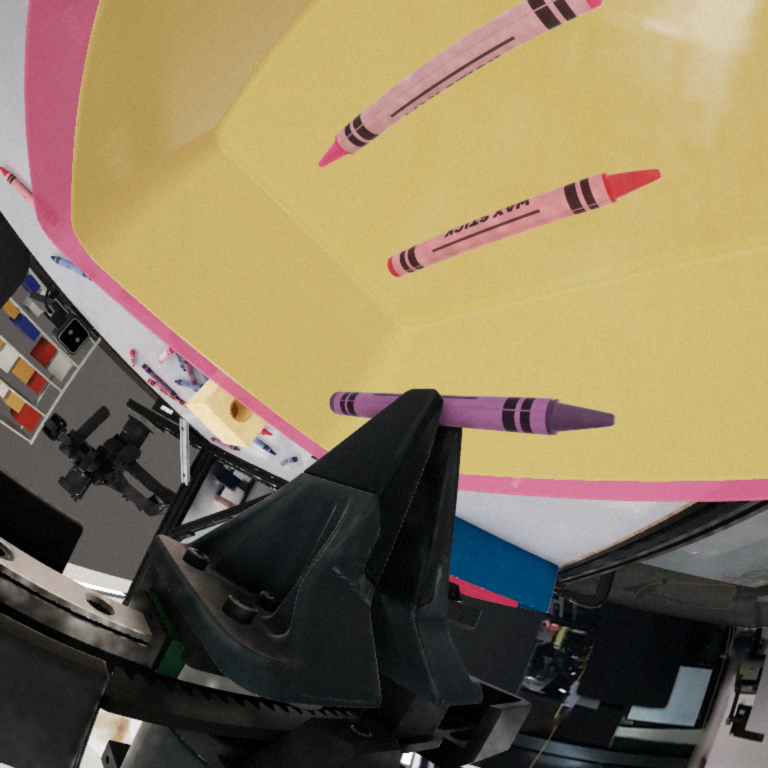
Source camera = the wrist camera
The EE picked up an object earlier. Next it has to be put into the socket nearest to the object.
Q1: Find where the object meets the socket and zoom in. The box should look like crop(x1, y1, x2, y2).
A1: crop(190, 290, 410, 510)
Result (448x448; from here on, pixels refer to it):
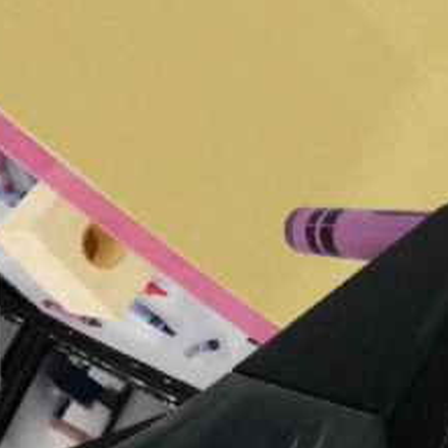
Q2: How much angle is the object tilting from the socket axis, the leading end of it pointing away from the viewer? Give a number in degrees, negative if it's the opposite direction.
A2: 0
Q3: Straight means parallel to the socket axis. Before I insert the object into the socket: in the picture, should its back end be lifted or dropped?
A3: Lifted
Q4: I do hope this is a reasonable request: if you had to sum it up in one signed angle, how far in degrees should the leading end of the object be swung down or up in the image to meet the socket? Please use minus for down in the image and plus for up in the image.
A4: -5°
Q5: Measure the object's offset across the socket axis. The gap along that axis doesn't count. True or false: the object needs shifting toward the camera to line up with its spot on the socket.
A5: True
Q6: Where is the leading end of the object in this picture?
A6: [301, 229]
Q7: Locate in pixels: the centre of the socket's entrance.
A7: [105, 243]
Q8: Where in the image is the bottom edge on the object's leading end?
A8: [301, 253]
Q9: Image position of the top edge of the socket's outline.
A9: [104, 216]
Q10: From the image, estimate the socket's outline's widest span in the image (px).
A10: 52 px
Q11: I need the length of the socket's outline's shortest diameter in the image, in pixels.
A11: 47 px
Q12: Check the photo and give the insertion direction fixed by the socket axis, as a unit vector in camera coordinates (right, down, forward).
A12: [-0.67, 0.07, 0.73]
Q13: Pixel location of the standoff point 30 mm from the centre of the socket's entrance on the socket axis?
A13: [154, 240]
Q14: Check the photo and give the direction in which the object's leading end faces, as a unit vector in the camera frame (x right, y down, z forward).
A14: [-0.68, -0.01, 0.73]
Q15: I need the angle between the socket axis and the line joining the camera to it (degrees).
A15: 22 deg
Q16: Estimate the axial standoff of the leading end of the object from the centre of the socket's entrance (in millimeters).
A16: 84.4 mm
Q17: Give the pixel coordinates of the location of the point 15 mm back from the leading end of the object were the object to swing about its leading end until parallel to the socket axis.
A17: [356, 226]
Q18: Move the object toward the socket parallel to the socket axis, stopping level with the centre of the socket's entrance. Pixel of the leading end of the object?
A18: [112, 241]
